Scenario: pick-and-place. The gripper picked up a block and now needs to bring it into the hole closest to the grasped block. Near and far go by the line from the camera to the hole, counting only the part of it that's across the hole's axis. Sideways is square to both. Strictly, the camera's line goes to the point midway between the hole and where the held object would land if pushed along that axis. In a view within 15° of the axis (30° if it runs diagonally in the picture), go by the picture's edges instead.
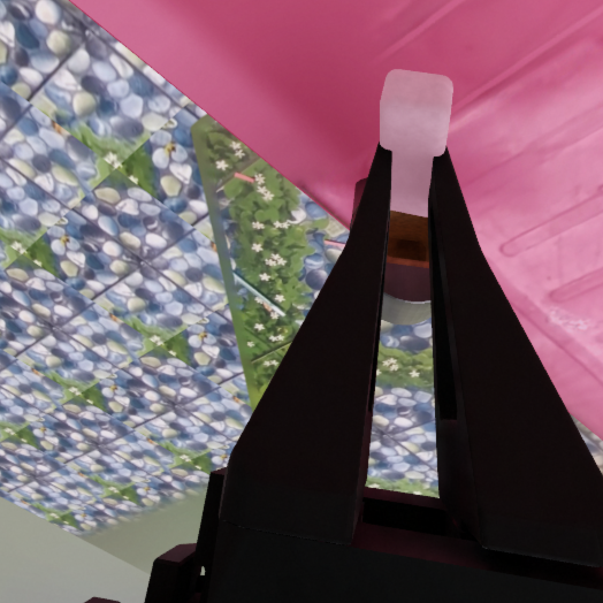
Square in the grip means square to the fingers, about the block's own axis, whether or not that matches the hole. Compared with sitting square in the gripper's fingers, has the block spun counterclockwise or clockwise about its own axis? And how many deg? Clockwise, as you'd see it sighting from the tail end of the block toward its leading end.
7 degrees clockwise
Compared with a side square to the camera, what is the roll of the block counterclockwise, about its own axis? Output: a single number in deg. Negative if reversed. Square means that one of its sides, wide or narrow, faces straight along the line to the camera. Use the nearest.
-4
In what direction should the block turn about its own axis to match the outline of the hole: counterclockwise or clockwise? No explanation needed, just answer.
counterclockwise
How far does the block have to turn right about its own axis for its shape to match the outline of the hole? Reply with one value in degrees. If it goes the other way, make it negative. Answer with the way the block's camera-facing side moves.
7
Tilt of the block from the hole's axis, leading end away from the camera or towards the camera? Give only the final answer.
towards
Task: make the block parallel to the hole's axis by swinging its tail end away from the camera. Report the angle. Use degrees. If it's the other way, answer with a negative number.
-6
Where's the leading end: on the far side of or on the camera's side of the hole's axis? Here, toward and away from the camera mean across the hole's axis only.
far side
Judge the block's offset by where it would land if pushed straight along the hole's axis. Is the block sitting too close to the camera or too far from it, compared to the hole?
Too far
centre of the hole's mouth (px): [410, 234]
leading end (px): [409, 196]
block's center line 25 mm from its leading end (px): [412, 148]
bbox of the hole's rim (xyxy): [381, 208, 439, 263]
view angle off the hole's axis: 20 degrees
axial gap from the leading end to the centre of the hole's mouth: 21.4 mm
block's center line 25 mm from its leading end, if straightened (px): [419, 160]
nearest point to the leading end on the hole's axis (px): [419, 211]
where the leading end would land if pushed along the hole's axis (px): [401, 220]
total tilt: 9 degrees
